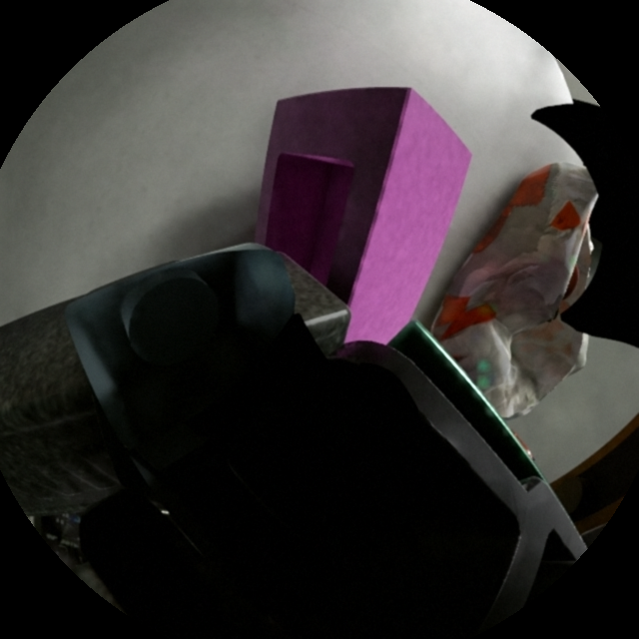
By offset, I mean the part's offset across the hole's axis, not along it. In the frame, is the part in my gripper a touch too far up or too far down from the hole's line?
down
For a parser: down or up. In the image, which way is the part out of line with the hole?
down
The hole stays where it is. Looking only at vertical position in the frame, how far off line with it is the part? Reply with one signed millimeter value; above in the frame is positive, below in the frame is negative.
-32 mm
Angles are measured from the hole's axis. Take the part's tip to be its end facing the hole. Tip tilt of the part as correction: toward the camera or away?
As correction, the tip should be tilted 8° away from the camera.
